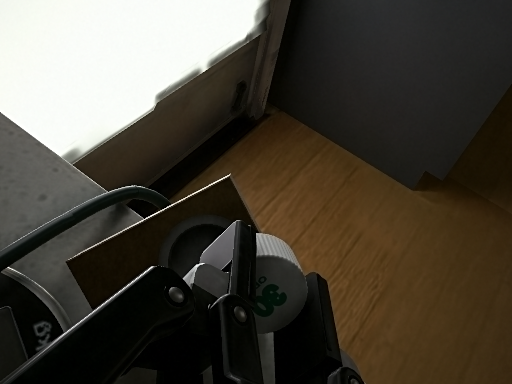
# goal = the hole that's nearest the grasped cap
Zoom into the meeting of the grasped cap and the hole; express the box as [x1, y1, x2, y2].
[70, 60, 380, 370]
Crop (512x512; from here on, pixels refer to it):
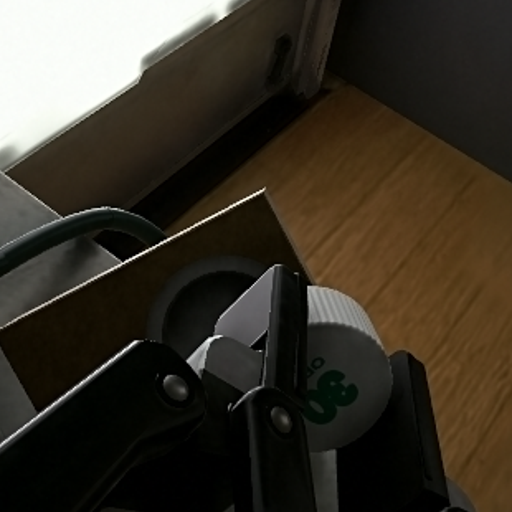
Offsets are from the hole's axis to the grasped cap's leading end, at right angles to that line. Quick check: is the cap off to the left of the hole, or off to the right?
It's off to the right.
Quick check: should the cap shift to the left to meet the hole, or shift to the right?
It should shift to the left.
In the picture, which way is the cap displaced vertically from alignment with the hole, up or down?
Up
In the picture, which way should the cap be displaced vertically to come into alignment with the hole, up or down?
Down
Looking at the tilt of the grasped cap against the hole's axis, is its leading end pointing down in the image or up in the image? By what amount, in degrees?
up, 16.4°
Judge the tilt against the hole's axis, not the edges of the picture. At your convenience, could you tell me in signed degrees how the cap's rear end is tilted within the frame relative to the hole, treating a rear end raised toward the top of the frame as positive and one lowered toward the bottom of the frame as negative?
-16.4°
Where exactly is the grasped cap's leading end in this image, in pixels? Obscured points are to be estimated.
[305, 350]
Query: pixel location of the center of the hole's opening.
[226, 334]
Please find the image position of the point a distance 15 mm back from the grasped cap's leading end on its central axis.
[318, 389]
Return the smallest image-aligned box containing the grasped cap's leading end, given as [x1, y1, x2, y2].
[234, 285, 374, 410]
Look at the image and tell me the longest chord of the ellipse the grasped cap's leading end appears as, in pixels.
142 px
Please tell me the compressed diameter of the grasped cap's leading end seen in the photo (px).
122 px
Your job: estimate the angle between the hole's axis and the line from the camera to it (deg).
13.3°
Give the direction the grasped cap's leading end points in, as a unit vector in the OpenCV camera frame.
[-0.17, -0.36, 0.92]
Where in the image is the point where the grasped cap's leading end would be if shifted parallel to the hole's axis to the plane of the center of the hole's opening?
[303, 318]
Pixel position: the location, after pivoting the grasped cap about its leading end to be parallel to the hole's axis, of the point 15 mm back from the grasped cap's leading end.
[307, 368]
